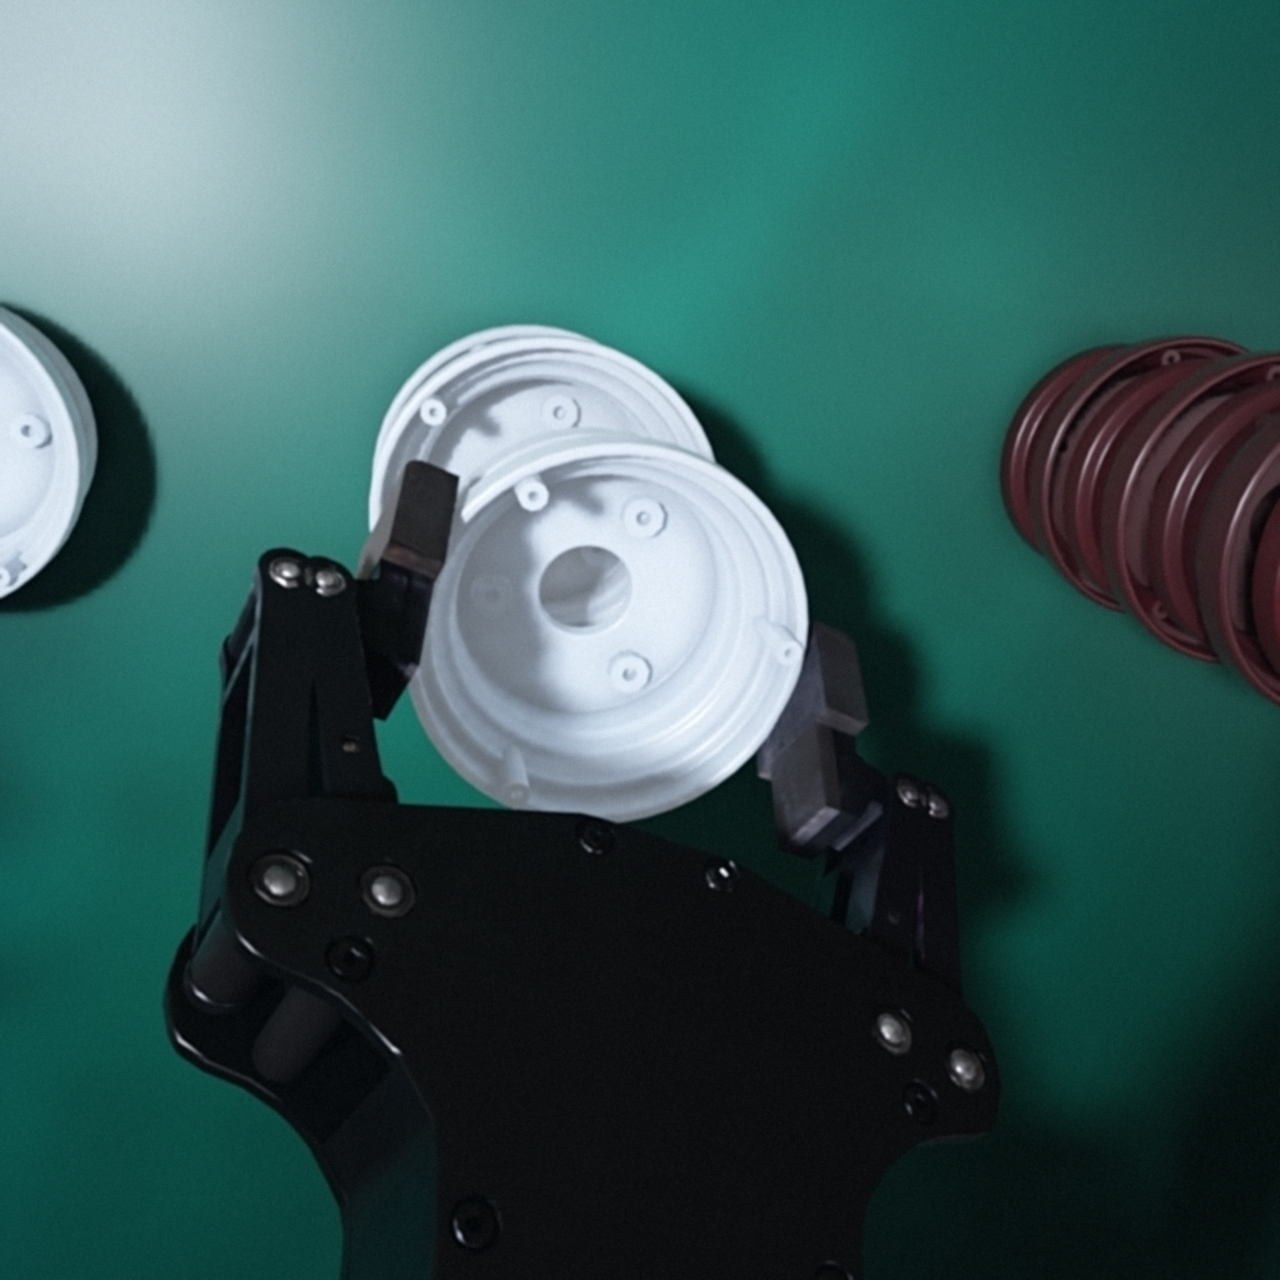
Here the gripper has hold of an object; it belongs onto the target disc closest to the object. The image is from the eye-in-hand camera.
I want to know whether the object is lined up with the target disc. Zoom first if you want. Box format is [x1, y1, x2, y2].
[230, 150, 970, 890]
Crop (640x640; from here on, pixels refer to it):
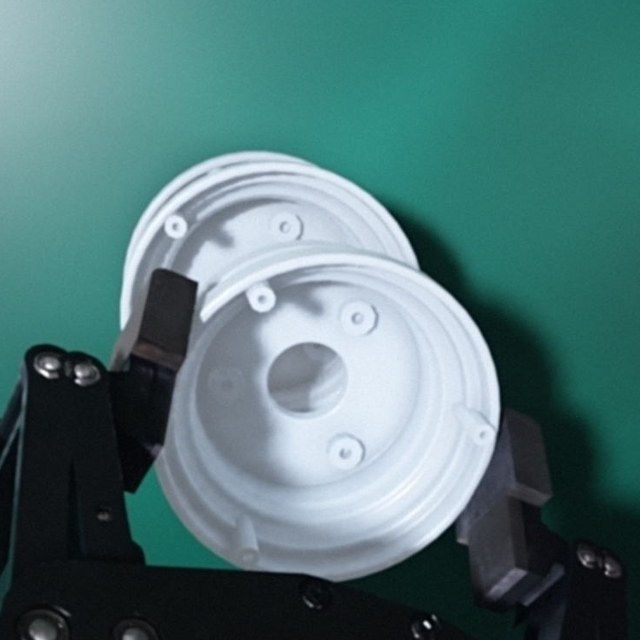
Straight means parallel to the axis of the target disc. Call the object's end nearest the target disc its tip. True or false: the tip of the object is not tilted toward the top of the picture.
False
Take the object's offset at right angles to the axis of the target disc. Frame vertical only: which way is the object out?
Toward the bottom
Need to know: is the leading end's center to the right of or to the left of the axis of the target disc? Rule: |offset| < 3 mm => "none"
right
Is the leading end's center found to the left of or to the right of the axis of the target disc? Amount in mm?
4 mm right
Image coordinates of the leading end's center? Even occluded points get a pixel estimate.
x=305, y=375
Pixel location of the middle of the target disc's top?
x=276, y=319
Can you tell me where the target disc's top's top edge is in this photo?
x=273, y=161
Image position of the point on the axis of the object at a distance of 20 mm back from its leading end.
x=323, y=413
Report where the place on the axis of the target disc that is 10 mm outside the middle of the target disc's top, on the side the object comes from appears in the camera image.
x=282, y=331
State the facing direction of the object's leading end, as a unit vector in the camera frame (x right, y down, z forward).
[-0.20, -0.37, 0.91]
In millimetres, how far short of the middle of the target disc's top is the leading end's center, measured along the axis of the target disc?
Unclear from nearly end-on: about 0 to 15 mm. A side view would settle it.
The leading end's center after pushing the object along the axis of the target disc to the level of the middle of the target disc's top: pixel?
x=300, y=365
